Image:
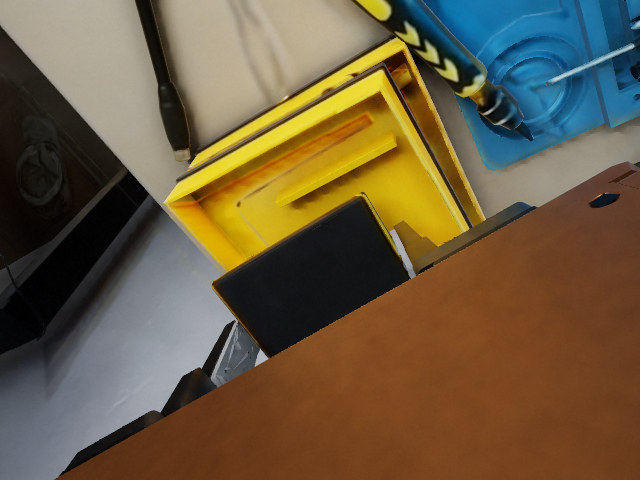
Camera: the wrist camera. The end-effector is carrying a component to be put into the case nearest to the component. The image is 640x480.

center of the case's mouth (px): (367, 289)
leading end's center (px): (344, 322)
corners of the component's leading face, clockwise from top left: (209, 282), (363, 189), (464, 359), (328, 428)
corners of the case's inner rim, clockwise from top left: (168, 205), (378, 77), (533, 359), (360, 413)
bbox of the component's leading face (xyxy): [209, 189, 464, 428]
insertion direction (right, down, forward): [0.07, -0.57, 0.82]
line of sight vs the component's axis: 33.2°
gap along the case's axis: 17.0 mm

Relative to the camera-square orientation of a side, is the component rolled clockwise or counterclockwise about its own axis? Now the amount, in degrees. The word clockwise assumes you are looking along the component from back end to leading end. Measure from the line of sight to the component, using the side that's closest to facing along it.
counterclockwise, 20.8°

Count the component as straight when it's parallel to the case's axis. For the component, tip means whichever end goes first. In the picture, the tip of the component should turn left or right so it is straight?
right

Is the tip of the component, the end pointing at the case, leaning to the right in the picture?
No

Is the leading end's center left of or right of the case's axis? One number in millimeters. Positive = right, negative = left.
-9.4

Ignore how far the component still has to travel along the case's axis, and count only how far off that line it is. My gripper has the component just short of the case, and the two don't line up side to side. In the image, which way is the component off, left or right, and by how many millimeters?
Left, 9.4 mm

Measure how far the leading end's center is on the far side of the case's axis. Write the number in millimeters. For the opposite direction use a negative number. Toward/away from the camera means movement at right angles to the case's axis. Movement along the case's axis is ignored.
+3.3

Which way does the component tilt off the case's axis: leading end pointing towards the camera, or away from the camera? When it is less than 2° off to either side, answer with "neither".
away
